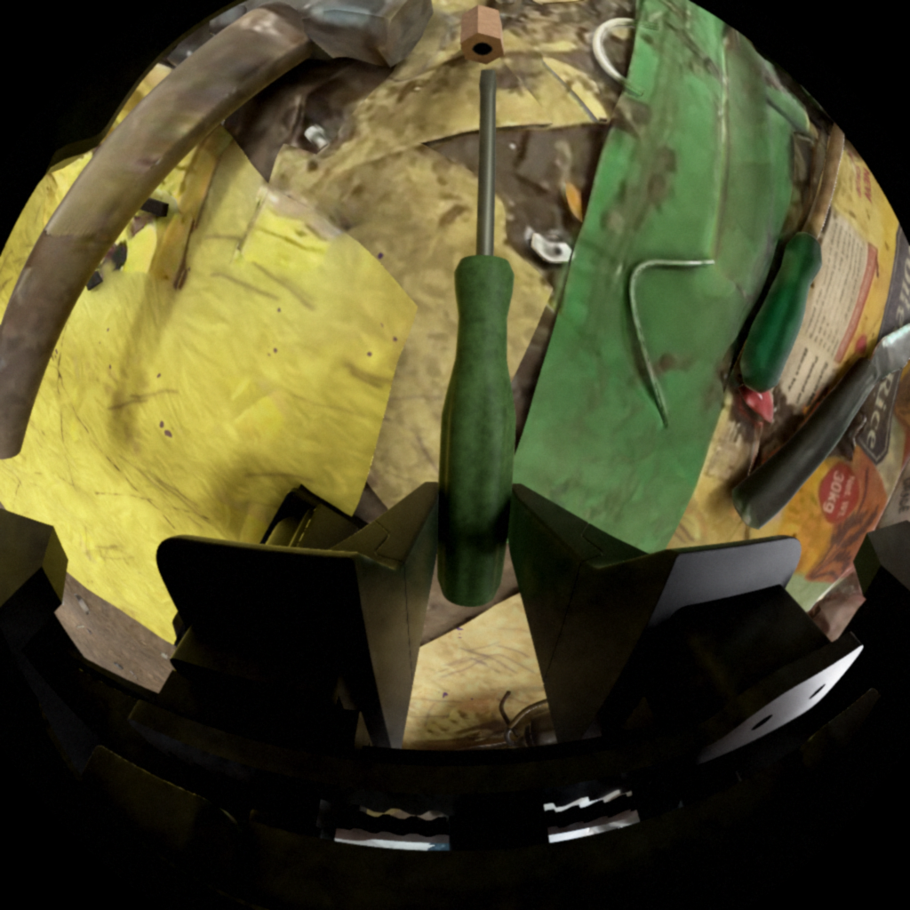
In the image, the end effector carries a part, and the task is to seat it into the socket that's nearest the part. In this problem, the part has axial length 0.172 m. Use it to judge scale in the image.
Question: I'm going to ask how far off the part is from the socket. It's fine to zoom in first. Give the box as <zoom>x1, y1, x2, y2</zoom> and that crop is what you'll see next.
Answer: <zoom>390, 0, 530, 140</zoom>
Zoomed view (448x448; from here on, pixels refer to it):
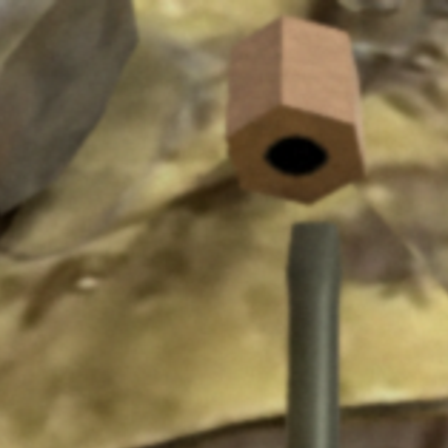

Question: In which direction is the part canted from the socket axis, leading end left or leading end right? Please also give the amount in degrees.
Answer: 1 degree right

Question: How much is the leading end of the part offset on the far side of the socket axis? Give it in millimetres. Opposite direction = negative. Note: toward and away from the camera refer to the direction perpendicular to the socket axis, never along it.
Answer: -3.7

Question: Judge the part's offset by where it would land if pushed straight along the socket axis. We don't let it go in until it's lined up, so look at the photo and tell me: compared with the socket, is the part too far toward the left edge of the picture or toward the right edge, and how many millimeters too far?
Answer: Toward the right edge, 1.8 mm

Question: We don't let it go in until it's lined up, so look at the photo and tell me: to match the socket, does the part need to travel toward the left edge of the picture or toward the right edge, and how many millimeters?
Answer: Toward the left edge, 1.8 mm

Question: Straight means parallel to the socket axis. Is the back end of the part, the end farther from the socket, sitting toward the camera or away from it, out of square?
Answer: Away from it

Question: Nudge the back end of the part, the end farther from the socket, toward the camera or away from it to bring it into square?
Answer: Toward the camera

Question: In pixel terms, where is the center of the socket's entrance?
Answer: [296, 156]

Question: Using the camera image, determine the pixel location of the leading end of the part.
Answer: [314, 224]

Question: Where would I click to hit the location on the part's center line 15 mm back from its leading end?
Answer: [313, 319]

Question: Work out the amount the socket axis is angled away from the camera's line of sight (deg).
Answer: 30

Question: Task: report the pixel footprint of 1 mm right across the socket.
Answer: 9.1

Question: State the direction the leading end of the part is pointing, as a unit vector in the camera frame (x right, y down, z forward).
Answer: [0.04, -0.97, -0.24]

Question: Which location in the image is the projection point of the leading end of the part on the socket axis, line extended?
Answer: [296, 249]

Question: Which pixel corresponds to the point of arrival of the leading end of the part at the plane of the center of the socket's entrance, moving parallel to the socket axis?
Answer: [312, 132]
